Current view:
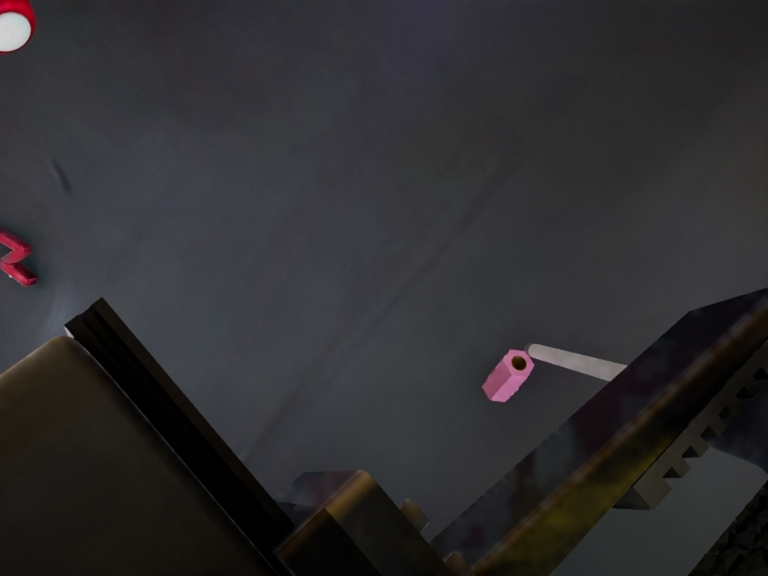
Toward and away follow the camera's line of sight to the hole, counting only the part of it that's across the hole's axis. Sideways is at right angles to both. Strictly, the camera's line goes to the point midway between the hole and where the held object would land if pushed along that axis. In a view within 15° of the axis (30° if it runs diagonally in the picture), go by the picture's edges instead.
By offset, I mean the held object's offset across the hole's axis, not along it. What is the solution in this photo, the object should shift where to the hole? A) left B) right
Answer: B

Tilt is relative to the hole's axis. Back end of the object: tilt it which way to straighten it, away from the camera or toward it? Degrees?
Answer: Away from the camera, 28°
